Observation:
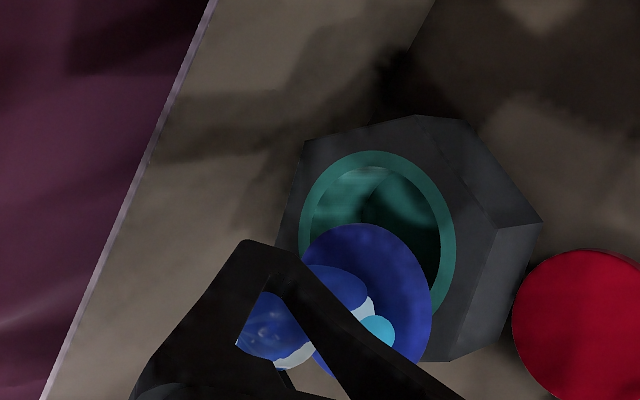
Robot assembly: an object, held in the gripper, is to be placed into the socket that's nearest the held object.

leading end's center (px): [365, 303]
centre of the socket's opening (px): [371, 244]
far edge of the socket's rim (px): [311, 257]
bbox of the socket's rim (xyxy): [309, 166, 440, 322]
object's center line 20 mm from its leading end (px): [317, 314]
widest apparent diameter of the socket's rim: 156 px
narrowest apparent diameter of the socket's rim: 129 px
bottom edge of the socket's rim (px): [386, 322]
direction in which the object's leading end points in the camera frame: [0.67, -0.05, 0.74]
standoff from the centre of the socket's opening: 13.8 mm
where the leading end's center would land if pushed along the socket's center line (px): [391, 296]
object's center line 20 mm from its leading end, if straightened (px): [322, 313]

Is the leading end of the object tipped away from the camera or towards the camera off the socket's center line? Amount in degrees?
5.3° towards

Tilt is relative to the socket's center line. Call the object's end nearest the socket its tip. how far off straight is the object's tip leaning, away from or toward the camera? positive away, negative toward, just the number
-5.3°

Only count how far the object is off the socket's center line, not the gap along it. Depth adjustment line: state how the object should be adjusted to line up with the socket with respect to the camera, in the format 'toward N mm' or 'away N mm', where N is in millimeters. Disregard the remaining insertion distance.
away 3.5 mm

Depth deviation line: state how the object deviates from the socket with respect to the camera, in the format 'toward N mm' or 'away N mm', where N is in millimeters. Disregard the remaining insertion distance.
toward 3.5 mm
